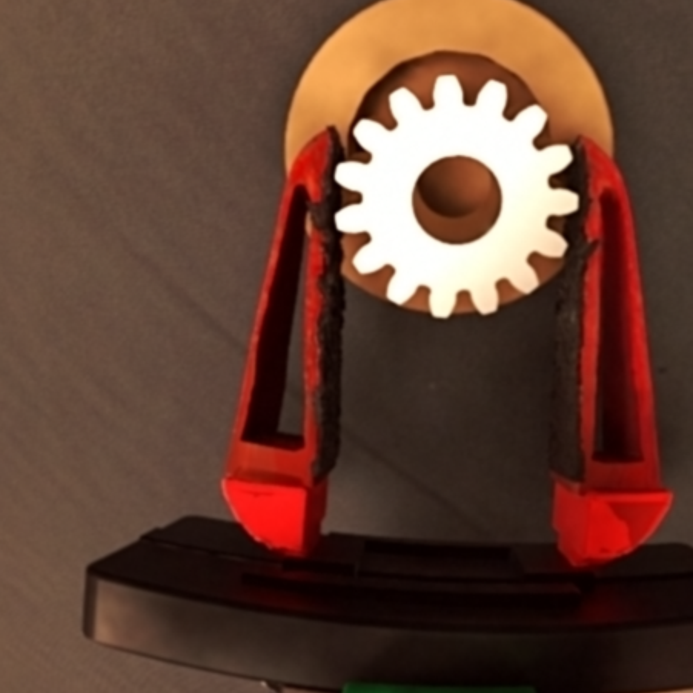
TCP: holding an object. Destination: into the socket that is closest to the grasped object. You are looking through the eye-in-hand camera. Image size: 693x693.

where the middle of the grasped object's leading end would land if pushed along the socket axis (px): [453, 176]
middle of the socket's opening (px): [449, 155]
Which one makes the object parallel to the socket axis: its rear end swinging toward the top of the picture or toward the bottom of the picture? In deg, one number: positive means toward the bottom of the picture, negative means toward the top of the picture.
2
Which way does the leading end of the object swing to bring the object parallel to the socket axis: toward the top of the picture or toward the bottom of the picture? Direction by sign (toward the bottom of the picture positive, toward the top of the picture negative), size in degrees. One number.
-2
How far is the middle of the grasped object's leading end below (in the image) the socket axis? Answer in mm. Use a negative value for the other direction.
4.5
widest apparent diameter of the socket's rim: 206 px
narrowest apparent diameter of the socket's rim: 204 px
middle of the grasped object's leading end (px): [453, 181]
